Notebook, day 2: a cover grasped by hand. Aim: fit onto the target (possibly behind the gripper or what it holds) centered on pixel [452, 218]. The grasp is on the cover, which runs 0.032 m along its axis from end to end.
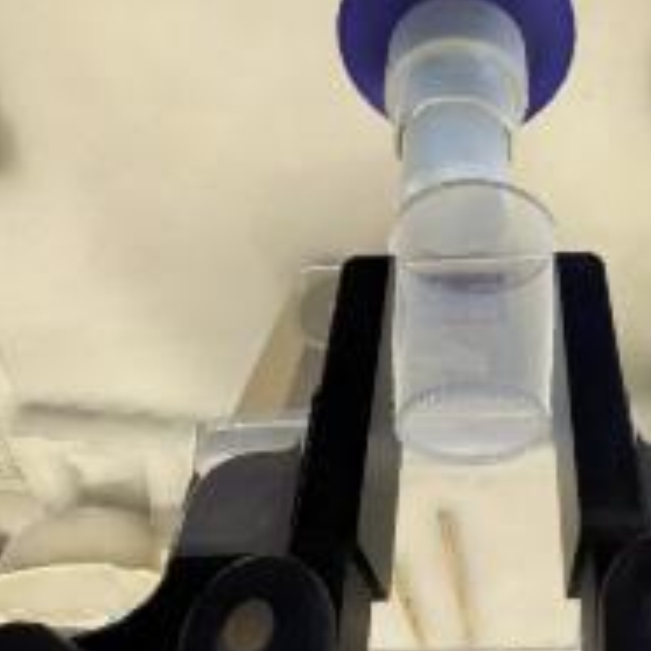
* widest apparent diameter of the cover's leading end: 168 px
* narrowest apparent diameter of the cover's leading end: 116 px

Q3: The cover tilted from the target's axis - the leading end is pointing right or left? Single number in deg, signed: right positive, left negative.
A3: 0.6
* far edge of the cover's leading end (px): [472, 293]
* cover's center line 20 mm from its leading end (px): [473, 350]
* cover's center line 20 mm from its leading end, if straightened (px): [474, 349]
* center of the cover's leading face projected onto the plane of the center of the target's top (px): [474, 231]

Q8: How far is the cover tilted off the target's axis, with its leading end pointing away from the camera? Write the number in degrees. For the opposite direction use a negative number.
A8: -0.3

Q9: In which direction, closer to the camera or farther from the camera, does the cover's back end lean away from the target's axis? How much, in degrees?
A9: 0.3 degrees farther
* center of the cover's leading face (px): [474, 240]

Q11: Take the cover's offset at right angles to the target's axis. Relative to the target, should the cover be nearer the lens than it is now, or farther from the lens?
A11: Nearer

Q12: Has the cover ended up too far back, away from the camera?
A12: Yes
